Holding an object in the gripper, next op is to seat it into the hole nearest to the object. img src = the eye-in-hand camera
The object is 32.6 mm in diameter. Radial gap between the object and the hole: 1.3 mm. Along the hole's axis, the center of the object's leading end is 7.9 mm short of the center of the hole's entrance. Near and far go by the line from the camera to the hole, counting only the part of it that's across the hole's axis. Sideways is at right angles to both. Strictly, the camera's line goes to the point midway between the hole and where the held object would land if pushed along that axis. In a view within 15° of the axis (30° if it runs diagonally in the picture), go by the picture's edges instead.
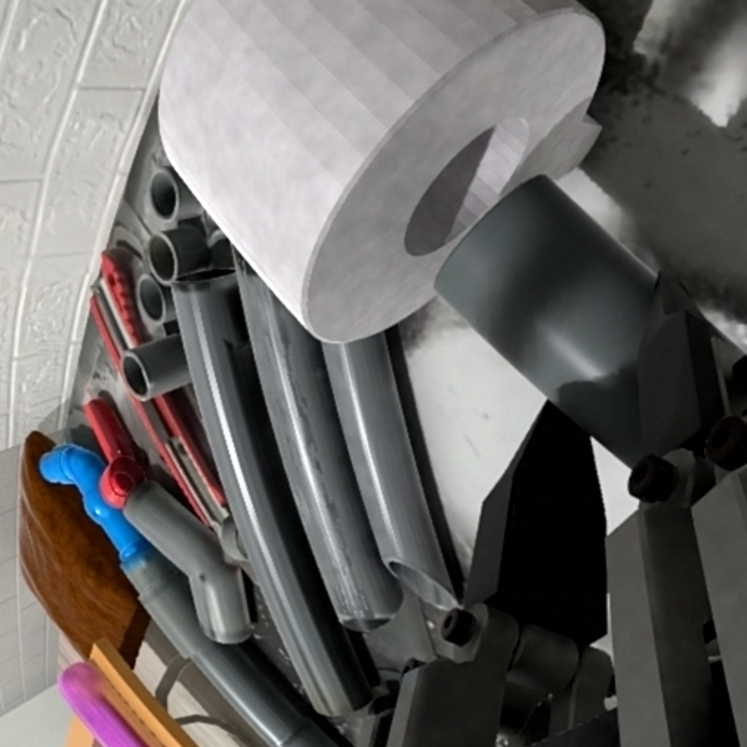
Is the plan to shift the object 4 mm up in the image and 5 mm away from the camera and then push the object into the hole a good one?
No. That move goes the wrong way. Tilt the object's rear end 2.4 deg up in the image and 5.0 deg towards the camera, pivoting on its leading end. Move the object 4 mm up in the image and 5 mm towards the camera. Then slide it straight in.
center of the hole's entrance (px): x=468, y=189
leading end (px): x=490, y=232
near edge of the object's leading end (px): x=476, y=222
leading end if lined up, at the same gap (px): x=497, y=214
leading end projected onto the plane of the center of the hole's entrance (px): x=462, y=207
